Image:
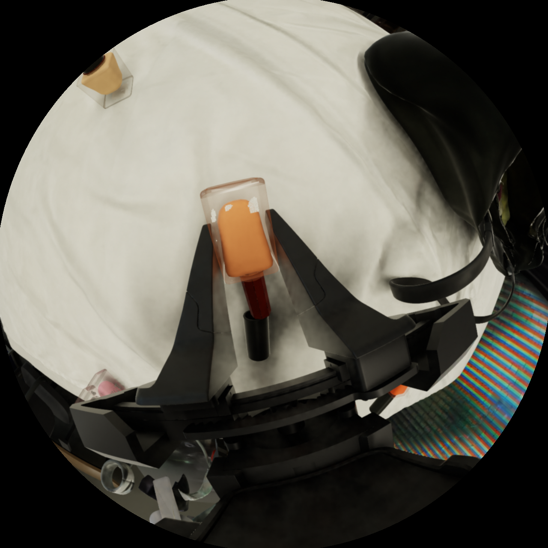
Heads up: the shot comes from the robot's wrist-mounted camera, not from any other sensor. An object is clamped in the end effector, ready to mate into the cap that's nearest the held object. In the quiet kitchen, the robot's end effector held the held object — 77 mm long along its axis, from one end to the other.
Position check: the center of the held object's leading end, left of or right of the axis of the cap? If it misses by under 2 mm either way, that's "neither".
right
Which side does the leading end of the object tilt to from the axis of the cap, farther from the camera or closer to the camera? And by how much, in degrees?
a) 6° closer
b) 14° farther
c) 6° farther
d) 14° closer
b
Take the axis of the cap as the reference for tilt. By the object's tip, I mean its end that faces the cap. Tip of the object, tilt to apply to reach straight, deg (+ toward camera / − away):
14°
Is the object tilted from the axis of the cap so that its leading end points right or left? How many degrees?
right, 9°
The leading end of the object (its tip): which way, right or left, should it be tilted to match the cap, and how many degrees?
Left, 9°
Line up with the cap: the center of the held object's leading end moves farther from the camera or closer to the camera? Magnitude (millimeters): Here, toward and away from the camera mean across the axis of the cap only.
farther, 6.9 mm
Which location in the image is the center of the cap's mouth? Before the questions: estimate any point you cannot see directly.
[255, 314]
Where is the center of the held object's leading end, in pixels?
[261, 312]
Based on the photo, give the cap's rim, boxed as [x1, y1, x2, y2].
[244, 309, 266, 319]
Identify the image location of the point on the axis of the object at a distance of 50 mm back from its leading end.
[242, 236]
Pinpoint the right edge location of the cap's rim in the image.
[266, 313]
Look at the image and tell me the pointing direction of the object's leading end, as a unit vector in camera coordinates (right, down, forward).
[0.15, 0.84, 0.51]
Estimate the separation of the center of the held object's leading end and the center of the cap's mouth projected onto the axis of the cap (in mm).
5.0 mm
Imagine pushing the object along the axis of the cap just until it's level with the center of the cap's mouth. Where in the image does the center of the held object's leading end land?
[261, 319]
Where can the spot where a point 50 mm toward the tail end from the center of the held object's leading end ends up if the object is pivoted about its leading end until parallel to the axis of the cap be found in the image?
[257, 229]
